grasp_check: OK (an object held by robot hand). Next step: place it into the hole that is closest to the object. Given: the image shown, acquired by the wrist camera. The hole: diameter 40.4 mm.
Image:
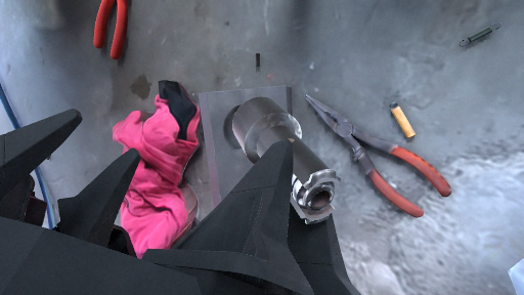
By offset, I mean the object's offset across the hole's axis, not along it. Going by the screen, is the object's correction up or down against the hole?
The correction is down on the screen.
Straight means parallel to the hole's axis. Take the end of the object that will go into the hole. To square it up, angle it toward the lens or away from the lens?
Toward the lens
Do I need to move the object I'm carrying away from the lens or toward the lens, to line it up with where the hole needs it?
I need to move it away from the lens.
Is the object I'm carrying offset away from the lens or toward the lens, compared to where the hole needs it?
It's offset toward the lens.
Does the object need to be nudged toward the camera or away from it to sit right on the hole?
Away from it
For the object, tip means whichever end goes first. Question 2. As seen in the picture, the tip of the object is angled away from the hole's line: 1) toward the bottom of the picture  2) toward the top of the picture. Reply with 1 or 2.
2
